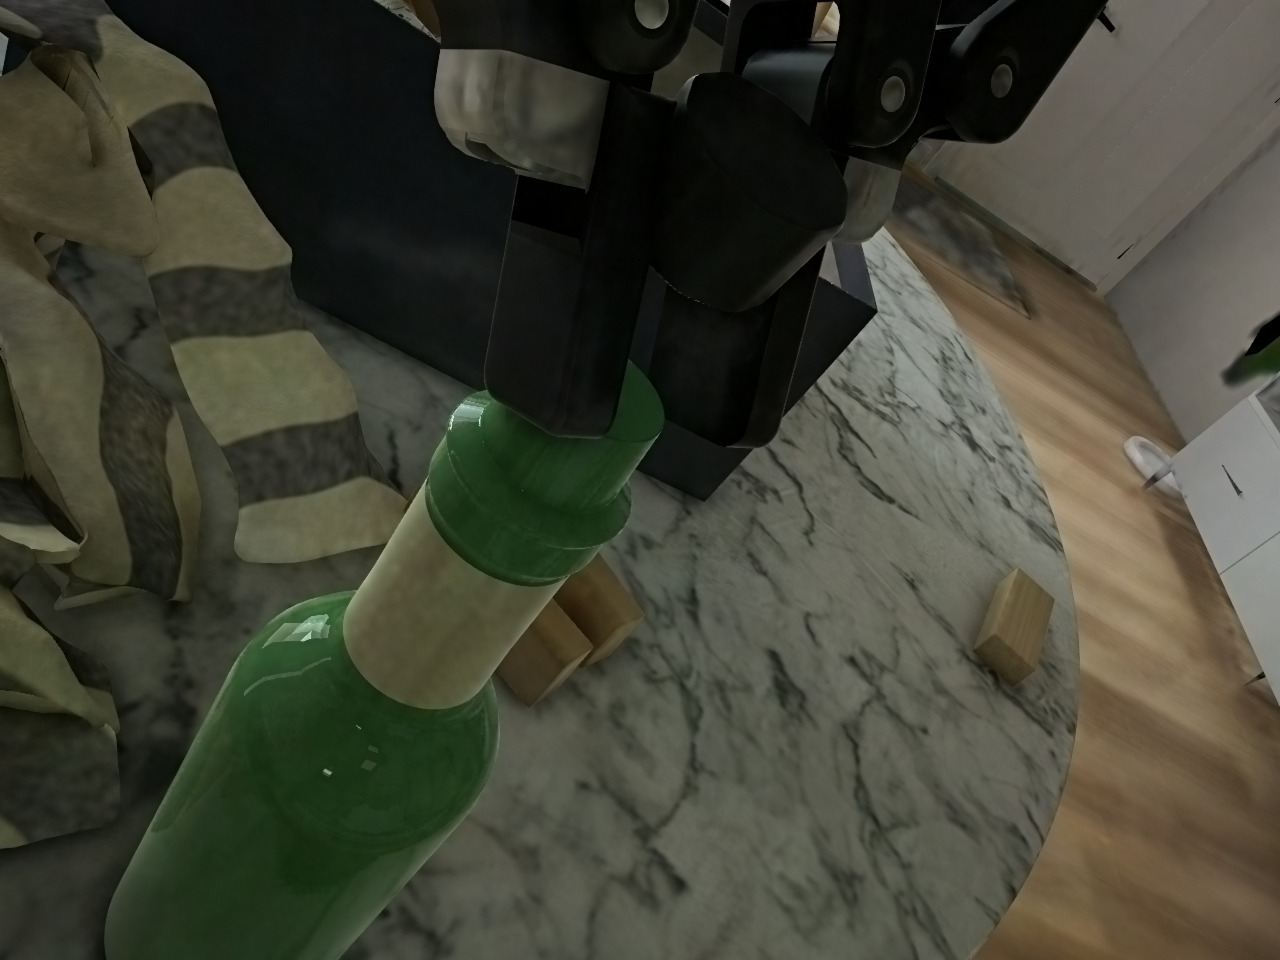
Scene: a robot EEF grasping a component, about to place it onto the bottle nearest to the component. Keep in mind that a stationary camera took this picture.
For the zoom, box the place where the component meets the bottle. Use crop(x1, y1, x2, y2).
crop(280, 0, 820, 540)
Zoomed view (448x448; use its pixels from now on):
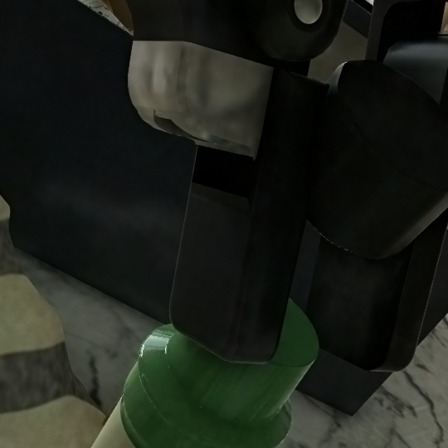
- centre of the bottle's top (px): [264, 318]
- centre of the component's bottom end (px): [343, 195]
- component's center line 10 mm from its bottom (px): [386, 147]
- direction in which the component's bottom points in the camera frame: [-0.54, 0.47, 0.70]
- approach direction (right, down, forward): [-0.51, 0.65, 0.56]
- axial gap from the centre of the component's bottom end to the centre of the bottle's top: 0.022 m
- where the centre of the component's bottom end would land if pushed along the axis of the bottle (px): [266, 306]
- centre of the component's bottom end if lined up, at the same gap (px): [342, 206]
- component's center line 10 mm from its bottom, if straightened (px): [383, 137]
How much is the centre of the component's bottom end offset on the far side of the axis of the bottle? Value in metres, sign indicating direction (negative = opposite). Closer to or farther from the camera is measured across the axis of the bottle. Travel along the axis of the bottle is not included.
0.003
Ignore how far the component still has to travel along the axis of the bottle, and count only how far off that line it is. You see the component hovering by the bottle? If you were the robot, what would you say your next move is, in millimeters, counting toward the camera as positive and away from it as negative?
+3 mm
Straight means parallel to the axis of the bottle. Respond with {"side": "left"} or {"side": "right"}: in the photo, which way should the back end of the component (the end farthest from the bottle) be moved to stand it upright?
{"side": "left"}
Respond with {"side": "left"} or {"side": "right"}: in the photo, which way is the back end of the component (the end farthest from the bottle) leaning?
{"side": "right"}
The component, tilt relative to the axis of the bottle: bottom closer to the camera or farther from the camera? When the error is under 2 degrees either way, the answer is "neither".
farther
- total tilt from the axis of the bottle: 13 degrees
